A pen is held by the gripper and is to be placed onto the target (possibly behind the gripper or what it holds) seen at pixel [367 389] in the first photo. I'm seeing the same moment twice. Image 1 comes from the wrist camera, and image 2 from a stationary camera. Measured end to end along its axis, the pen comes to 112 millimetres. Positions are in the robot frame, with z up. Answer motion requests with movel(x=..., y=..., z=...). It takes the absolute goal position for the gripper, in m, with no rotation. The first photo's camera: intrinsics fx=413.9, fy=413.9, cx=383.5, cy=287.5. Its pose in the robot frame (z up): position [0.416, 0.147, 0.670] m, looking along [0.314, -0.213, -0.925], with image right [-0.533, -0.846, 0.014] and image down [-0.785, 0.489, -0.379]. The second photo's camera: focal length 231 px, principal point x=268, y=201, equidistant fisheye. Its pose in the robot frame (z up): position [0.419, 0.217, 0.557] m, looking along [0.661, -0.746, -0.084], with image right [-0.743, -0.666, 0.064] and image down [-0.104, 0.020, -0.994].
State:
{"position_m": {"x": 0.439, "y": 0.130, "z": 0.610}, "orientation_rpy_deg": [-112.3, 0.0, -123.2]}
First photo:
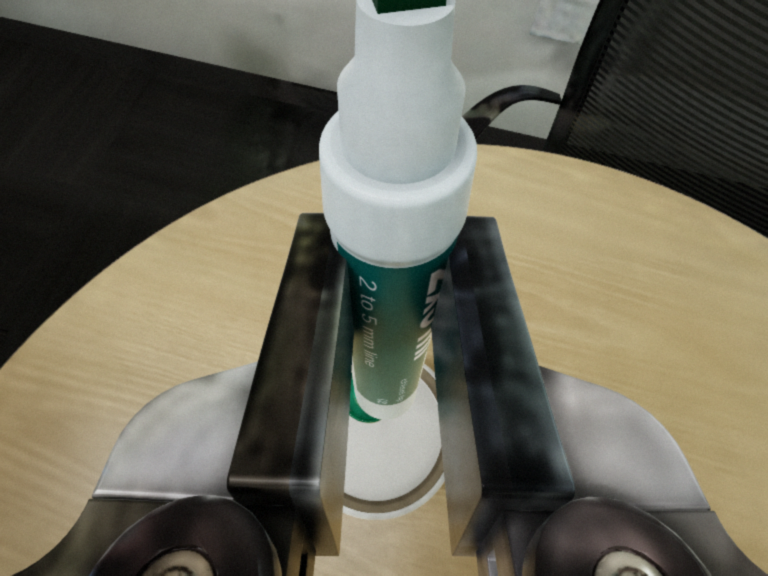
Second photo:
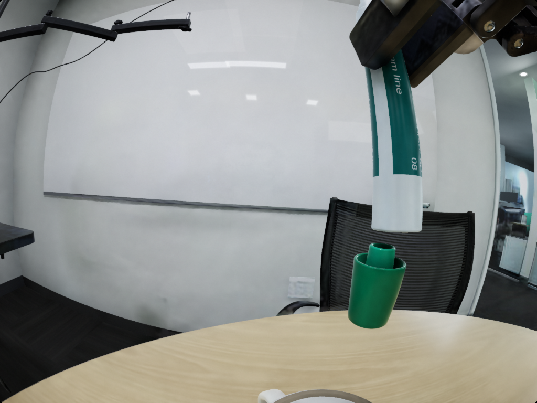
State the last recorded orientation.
[-112.3, 0.0, -123.2]
